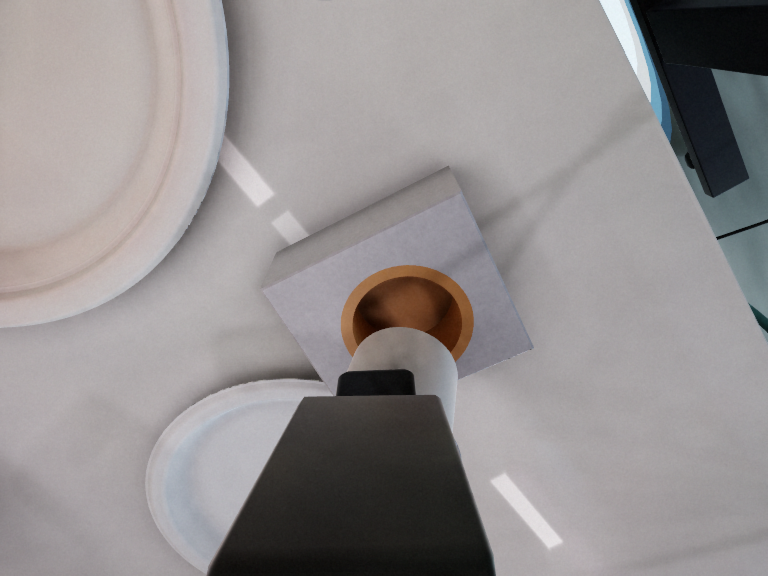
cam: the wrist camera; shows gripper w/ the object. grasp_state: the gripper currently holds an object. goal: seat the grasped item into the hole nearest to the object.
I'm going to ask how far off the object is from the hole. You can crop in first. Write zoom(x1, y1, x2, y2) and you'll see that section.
zoom(290, 220, 540, 470)
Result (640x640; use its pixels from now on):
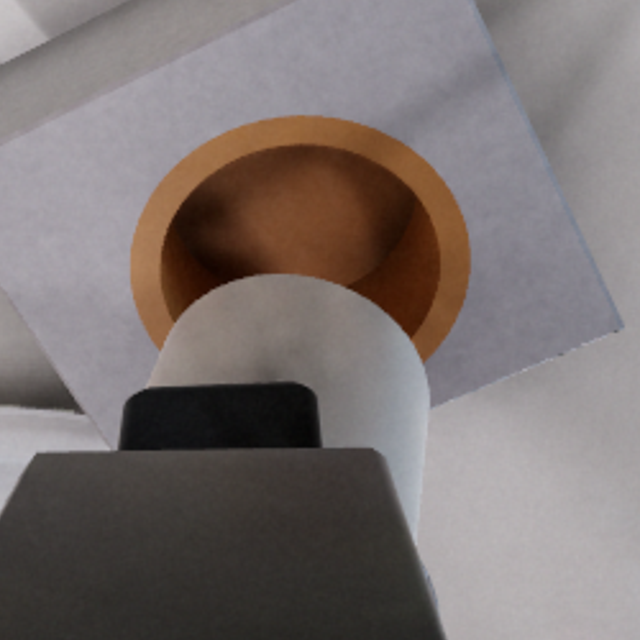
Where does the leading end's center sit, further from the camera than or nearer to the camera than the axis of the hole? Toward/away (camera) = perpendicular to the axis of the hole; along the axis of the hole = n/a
further
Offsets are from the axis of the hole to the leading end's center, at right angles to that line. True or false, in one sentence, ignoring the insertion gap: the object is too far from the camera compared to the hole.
True, it is too far from the camera.
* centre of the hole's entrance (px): (300, 271)
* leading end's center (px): (292, 388)
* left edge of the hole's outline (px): (160, 283)
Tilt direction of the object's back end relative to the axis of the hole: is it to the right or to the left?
left
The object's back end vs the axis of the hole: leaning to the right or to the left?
left
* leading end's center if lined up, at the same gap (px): (307, 342)
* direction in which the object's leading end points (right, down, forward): [0.18, -0.43, 0.88]
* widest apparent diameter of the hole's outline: 280 px
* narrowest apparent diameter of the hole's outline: 242 px
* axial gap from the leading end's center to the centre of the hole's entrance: 19.6 mm
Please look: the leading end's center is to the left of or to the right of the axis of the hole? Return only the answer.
left
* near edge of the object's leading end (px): (282, 269)
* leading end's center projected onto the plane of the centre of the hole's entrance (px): (287, 314)
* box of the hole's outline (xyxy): [160, 144, 439, 387]
